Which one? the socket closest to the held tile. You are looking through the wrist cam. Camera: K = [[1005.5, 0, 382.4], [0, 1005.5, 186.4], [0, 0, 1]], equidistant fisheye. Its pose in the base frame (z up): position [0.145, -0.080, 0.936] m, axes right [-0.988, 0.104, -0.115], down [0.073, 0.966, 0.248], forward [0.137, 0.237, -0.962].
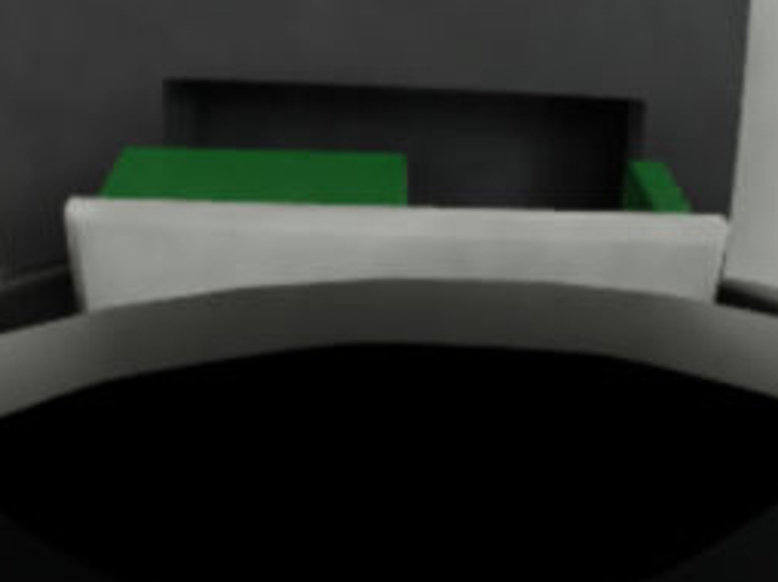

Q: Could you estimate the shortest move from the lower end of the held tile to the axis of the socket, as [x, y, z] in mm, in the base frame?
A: [0.1, -3.9, 0.0]
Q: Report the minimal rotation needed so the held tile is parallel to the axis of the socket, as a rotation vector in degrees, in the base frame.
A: [12, 5, 0]
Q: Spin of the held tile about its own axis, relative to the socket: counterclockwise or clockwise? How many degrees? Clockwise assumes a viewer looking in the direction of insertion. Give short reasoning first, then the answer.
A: Across its leading end, its midline runs from (141, 327) to (632, 339)
Matched to the socket, that would run from (142, 330) to (633, 336)
So it's rolled about 1° clockwise
=> Clockwise, 1°
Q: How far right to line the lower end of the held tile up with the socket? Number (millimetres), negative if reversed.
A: -1.5
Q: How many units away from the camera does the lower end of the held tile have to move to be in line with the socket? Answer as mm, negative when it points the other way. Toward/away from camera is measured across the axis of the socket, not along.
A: -3.5
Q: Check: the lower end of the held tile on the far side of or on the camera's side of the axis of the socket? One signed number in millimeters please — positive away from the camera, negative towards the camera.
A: 3.5
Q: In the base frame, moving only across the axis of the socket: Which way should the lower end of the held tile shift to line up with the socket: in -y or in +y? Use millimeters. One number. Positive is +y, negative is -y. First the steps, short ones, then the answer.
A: Move right ≈ -1.5 mm, along [-0.93, 0.36, 0.00]
Move away from the camera ≈ -3.5 mm, along [0.36, 0.93, 0.00]
y: -1.5 × 0.36 + -3.5 × 0.93 = -3.8 mm
=> -3.8
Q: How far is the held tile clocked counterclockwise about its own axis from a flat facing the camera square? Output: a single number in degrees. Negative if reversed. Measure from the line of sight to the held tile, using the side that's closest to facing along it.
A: -2
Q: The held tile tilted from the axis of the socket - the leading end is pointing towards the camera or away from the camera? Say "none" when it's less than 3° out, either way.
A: Towards
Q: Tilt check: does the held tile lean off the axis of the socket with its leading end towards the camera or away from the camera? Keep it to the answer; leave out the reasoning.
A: Towards
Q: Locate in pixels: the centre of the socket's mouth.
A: (393, 274)
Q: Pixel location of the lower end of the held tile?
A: (388, 336)
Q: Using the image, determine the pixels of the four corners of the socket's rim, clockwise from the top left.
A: (162, 78), (646, 99), (608, 453), (176, 420)
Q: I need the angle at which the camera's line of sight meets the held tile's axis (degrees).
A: 34°
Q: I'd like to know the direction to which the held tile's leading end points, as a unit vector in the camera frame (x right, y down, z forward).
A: [0.00, -0.43, 0.90]
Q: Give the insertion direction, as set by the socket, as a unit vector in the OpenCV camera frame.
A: [0.12, -0.25, 0.96]
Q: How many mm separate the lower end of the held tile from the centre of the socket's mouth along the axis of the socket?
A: 10.7 mm
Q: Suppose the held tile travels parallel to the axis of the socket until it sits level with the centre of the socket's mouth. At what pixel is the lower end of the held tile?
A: (397, 303)
